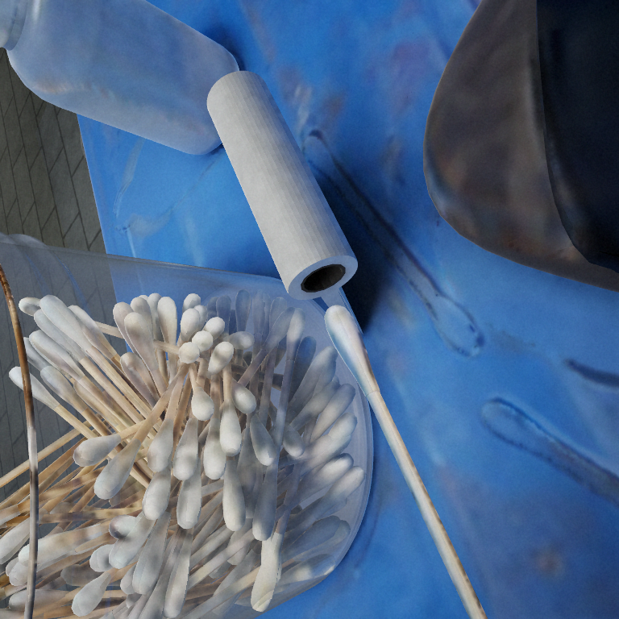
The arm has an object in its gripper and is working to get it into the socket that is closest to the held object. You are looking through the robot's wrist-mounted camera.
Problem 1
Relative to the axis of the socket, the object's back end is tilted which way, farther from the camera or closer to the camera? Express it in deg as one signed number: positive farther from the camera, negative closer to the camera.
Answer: 0
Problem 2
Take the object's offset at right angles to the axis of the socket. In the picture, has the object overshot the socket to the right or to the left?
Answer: It has overshot to the left.
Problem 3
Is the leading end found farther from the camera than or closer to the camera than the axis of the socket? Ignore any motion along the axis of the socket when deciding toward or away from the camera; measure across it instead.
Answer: Closer
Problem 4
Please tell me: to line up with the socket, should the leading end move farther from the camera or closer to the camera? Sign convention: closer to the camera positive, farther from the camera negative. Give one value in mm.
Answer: -4.6
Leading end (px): (332, 307)
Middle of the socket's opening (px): (323, 278)
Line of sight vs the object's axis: 67°
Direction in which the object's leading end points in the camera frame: [-0.37, -0.83, 0.41]
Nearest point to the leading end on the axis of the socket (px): (340, 315)
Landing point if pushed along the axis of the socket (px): (314, 269)
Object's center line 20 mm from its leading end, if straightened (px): (388, 425)
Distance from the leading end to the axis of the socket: 4.6 mm
